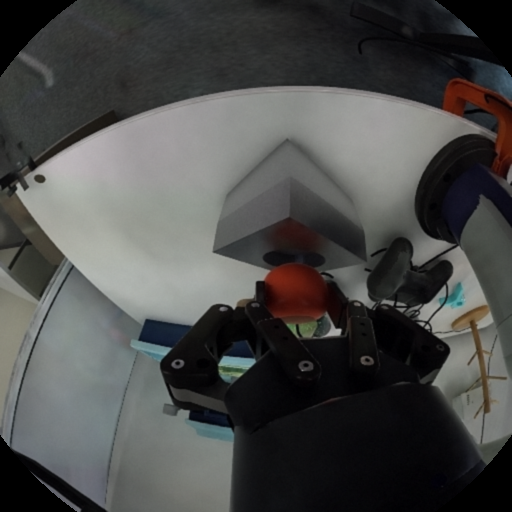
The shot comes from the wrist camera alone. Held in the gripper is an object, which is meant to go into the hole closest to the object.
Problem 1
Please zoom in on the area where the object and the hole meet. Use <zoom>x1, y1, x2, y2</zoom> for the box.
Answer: <zoom>240, 210, 350, 320</zoom>
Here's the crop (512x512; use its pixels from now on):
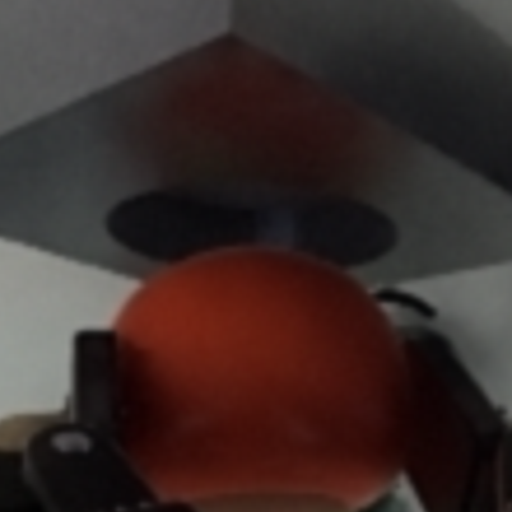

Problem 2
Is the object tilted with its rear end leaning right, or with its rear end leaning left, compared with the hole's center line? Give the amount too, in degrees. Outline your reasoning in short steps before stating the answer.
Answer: Leading end at (245, 283)
30 mm back along its center line: (252, 437)
If it were straight, that would be at (236, 443)
The difference has a component of 15.6 px right
At about 5.63 px/mm, that's 15.6 / 5.63 = 2.8 mm
Its rear end leans asin(2.8 / 30) = 5° that way, so its leading end points left
So: right, 5°

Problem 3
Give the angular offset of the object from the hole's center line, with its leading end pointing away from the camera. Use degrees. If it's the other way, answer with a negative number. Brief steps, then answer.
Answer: If it were straight, the object would be seen about 75° from end-on
It's seen about 64° from end-on
Its rear end leans 75 - 64 = 11° toward the camera, so its leading end points away from the camera
So: 11

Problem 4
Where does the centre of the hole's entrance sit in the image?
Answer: (251, 235)

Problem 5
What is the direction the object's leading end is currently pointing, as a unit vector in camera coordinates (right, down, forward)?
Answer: [0.03, -0.86, 0.50]

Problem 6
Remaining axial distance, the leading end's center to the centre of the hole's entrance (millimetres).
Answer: 9.5 mm

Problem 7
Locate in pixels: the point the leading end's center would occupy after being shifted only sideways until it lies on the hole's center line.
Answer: (249, 283)

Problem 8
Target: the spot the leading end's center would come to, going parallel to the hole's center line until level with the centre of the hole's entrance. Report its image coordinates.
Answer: (248, 235)
